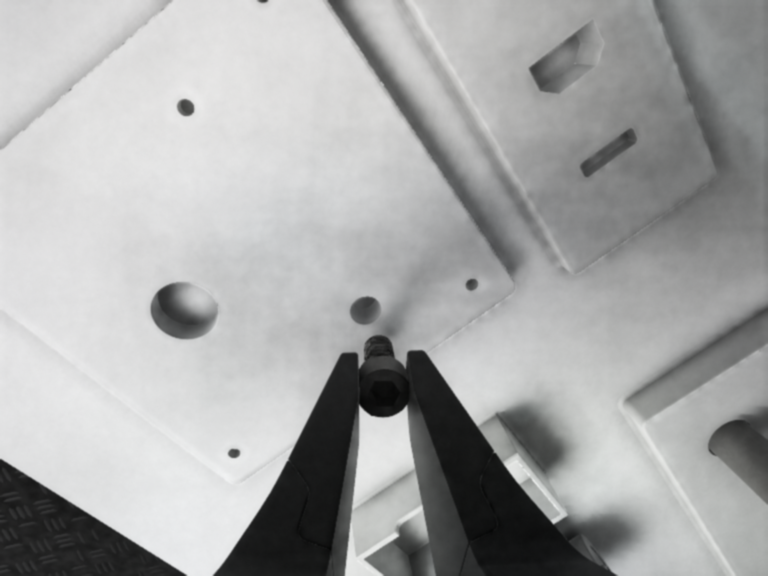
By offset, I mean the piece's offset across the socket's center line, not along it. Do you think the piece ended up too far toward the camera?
No
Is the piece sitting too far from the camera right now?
Yes
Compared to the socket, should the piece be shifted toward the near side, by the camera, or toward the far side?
Toward the near side, 10 mm.
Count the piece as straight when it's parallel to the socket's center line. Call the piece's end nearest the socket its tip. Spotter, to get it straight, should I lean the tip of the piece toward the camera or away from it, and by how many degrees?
Toward the camera, 10.4°
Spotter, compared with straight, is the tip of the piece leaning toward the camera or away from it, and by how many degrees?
Away from the camera, 10.4°
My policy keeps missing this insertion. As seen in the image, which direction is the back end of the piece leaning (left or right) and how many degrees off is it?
Left, 3.5 degrees
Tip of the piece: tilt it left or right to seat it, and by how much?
Left by 3.5°
